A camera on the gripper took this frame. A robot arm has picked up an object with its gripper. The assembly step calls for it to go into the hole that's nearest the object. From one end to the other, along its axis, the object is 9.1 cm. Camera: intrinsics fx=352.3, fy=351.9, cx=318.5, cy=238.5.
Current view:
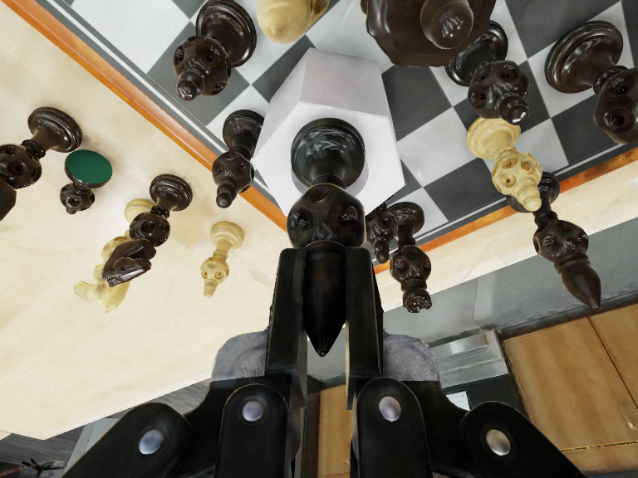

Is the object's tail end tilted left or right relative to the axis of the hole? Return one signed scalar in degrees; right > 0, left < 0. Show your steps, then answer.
Leading end at (328, 151)
50 mm back along its center line: (326, 235)
If it were straight, that would be at (324, 237)
The difference has a component of 2.3 px right
At about 3.11 px/mm, that's 2.3 / 3.11 = 0.7 mm
Its tail end leans asin(0.7 / 50) = 1° that way, so its leading end points left
Answer: +1
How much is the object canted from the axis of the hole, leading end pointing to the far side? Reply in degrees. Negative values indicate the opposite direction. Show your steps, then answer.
If it were straight, the object would be seen about 32° from end-on
It's seen about 32° from end-on
Its tail end leans 32 - 32 = 0°
Answer: 0
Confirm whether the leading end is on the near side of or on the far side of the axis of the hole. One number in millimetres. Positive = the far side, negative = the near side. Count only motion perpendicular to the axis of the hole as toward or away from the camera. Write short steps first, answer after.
Leading end at (328, 151), hole at (330, 173)
Gap along the axis ≈ 2.5 mm
Pushed straight in, it lands at (328, 148)
Its miss has a component of 24.9 px to the near side
Scale that way ≈ 1.94 px/mm
Offset = 24.9 / 1.94 = 12.8 mm
Answer: -12.8
